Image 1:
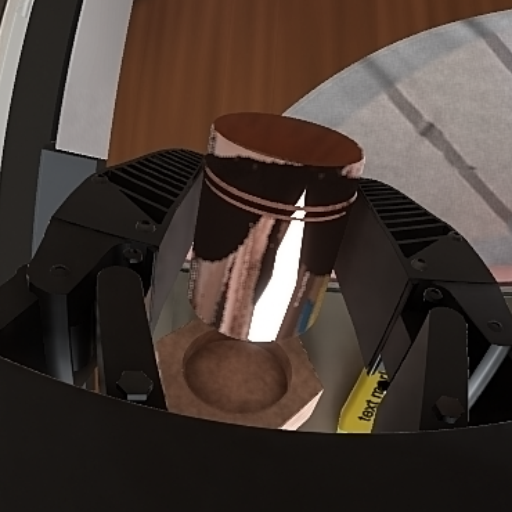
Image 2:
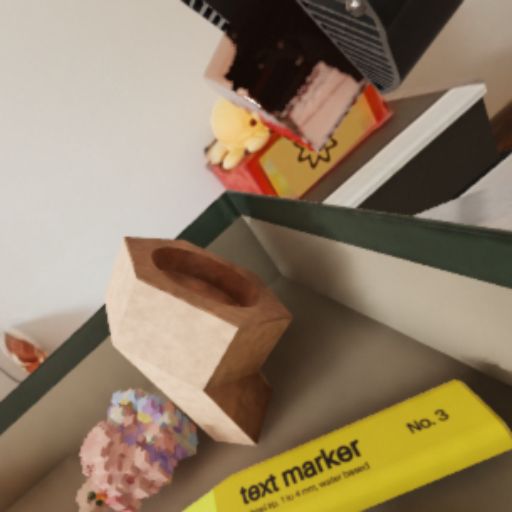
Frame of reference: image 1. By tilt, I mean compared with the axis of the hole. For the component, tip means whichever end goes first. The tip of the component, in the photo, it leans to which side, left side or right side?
left
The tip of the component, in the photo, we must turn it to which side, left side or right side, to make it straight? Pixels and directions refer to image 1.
right
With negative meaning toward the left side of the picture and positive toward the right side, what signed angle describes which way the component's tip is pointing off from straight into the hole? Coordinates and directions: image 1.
-2°
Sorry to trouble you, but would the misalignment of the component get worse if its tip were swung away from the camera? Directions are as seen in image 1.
No
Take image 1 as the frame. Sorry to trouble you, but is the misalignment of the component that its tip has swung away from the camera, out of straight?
No
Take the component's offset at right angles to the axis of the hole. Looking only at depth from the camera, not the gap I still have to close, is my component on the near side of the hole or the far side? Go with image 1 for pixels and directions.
It's on the near side.
